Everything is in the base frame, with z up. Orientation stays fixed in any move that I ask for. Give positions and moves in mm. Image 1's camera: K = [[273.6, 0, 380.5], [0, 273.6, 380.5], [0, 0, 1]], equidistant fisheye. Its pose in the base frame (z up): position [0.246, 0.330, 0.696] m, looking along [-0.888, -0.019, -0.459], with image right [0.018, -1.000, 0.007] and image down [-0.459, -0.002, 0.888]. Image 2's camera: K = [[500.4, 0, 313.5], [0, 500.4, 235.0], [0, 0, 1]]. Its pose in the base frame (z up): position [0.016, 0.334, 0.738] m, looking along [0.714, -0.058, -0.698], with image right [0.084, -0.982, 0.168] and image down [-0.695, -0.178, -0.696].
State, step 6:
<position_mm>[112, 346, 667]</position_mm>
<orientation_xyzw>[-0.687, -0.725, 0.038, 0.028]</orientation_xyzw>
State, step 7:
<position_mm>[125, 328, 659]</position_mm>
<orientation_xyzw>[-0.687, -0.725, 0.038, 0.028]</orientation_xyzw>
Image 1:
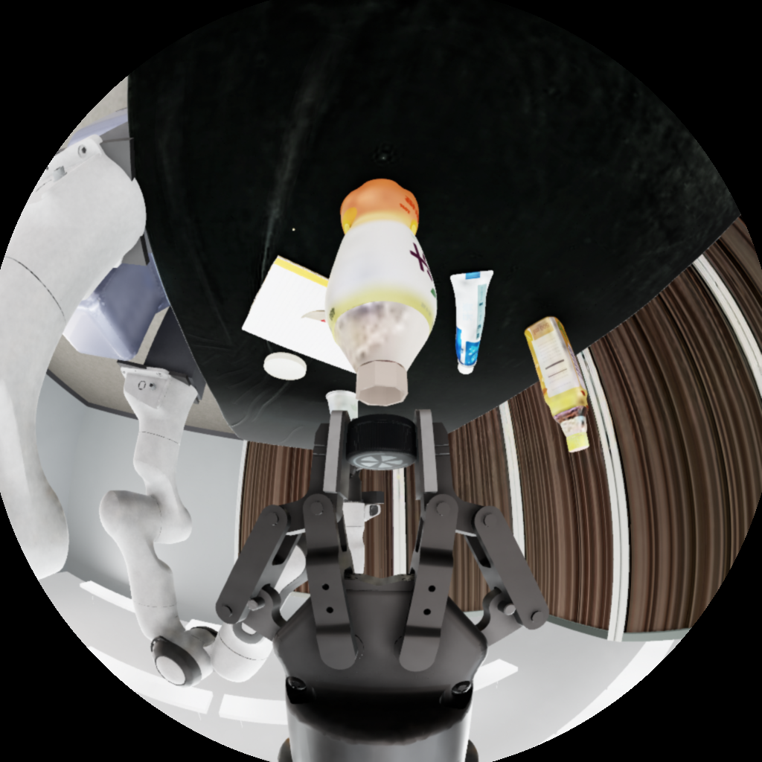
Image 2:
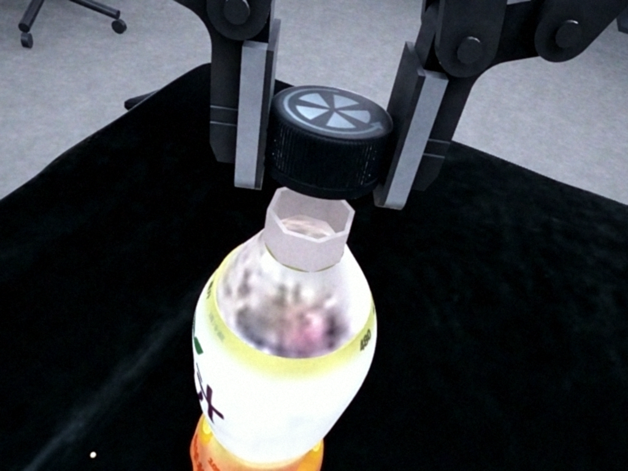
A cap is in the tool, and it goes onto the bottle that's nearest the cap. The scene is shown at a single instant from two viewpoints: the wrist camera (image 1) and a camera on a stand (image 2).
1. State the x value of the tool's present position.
125

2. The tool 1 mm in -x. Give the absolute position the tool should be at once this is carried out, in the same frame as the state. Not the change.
[124, 328, 659]

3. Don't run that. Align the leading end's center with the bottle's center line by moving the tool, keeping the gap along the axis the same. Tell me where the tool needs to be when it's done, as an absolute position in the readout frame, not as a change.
[125, 328, 659]
